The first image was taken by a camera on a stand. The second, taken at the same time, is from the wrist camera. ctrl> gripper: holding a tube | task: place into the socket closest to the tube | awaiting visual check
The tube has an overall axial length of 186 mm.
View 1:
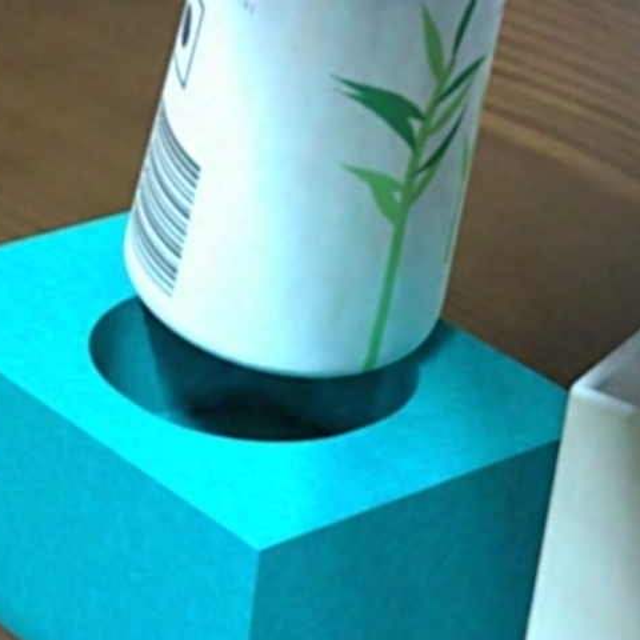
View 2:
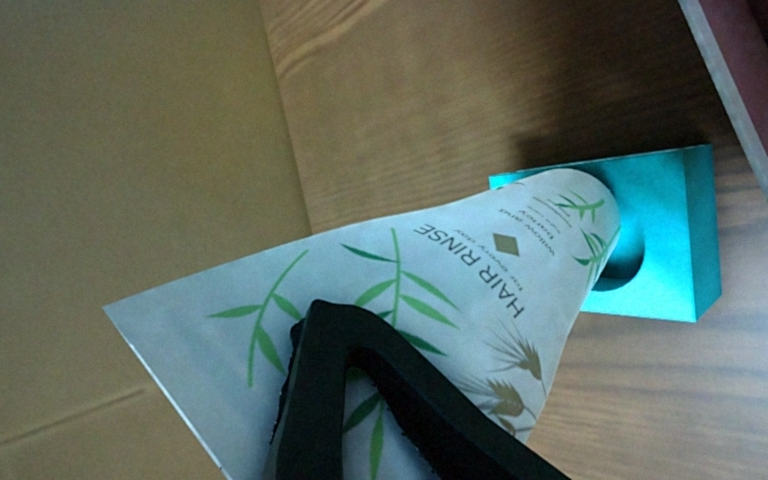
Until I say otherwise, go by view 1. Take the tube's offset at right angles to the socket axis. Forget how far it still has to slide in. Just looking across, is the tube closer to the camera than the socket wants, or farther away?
farther away
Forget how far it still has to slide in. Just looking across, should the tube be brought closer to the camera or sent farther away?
closer
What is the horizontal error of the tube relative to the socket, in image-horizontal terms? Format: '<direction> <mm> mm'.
right 2.8 mm
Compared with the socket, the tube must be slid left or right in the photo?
Left
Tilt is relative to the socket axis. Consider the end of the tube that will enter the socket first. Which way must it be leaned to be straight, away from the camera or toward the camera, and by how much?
Toward the camera, 10°
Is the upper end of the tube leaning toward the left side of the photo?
No
